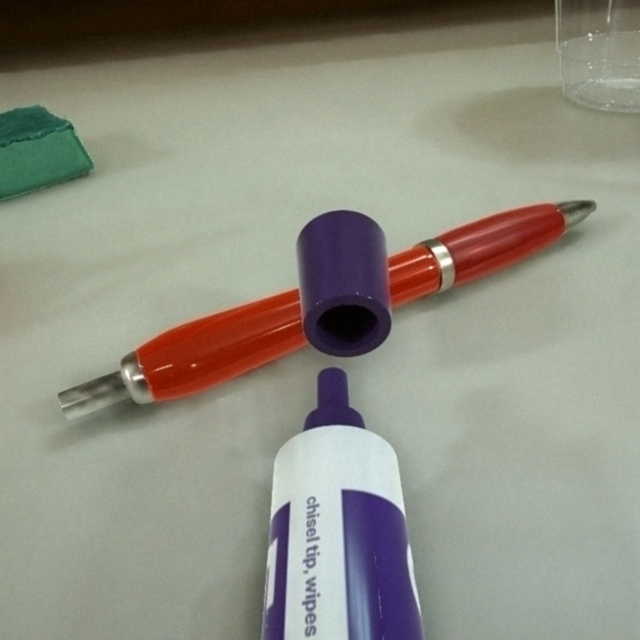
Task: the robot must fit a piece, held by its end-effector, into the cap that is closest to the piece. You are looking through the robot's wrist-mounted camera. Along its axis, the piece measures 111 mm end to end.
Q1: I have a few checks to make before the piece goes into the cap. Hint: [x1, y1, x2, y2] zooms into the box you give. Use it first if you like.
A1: [150, 220, 450, 520]
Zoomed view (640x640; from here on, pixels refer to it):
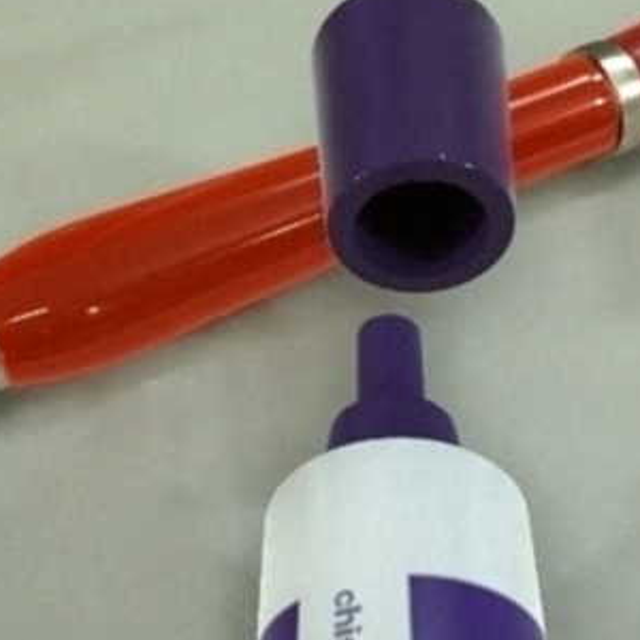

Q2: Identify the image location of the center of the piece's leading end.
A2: [388, 320]

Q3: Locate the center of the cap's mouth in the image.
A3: [421, 231]

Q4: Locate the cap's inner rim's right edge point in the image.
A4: [489, 227]

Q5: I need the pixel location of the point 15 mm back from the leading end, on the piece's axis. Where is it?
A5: [394, 472]

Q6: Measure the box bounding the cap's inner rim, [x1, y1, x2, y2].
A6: [352, 180, 489, 278]

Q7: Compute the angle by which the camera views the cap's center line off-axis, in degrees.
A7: 44.5

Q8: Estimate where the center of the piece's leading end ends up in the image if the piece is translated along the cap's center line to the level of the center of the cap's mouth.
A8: [385, 249]

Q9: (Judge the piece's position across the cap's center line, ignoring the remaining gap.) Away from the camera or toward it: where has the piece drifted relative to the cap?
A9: Away from it

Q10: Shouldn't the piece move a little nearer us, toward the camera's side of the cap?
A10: Yes

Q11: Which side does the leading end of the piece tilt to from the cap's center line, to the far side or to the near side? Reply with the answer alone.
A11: Far side

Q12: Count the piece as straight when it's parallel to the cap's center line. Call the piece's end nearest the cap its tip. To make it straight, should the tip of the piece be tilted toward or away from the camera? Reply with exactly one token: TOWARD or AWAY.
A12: TOWARD

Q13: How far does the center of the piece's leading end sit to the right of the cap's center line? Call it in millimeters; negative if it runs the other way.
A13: -3.1

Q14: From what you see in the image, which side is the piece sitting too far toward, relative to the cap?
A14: The left
